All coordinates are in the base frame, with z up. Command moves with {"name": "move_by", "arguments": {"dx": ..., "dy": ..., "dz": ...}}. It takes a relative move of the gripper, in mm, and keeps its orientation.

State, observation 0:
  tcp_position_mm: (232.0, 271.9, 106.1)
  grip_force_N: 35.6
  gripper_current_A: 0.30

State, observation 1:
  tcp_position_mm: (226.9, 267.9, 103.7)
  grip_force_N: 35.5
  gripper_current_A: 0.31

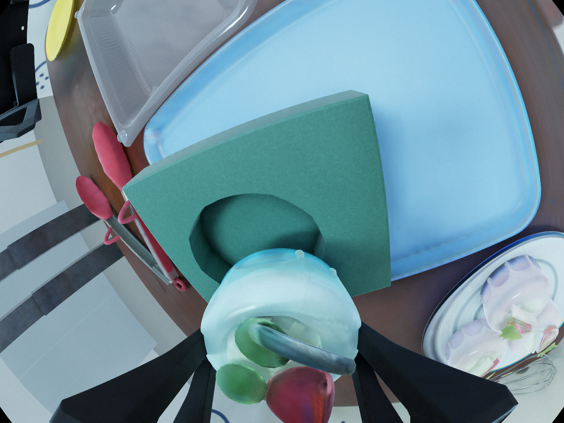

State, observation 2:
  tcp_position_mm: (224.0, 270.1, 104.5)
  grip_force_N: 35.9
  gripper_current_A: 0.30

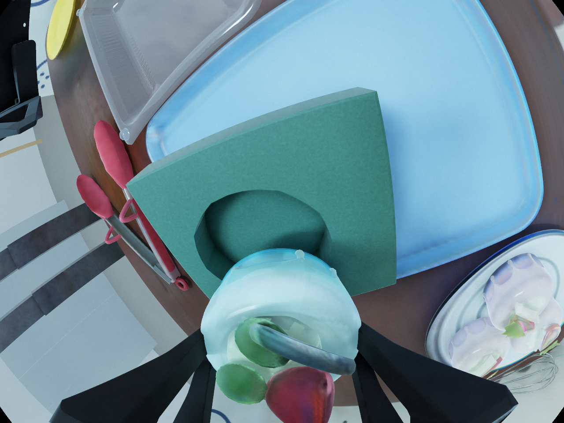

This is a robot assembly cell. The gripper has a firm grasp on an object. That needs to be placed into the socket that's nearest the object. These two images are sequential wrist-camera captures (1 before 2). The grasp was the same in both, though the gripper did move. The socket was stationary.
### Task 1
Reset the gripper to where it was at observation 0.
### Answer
{"name": "move_by", "arguments": {"dx": 8.0, "dy": 1.8, "dz": 1.6}}
